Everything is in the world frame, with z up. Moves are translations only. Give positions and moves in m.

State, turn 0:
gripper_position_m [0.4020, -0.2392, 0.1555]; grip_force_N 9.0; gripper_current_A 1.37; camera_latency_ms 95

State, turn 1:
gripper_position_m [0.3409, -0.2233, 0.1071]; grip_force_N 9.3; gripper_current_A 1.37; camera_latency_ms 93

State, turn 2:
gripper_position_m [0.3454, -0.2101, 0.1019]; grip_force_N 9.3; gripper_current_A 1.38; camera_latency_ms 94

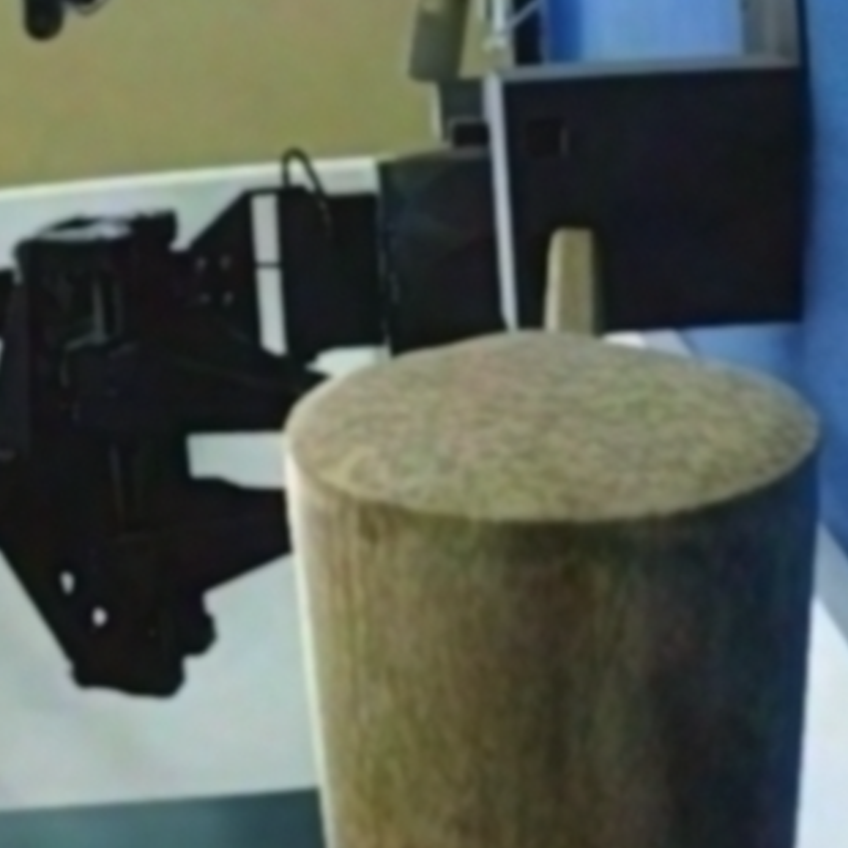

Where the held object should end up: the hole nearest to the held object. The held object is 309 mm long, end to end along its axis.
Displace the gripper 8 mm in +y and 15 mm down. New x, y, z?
[0.3454, -0.2021, 0.0869]
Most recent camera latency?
94 ms
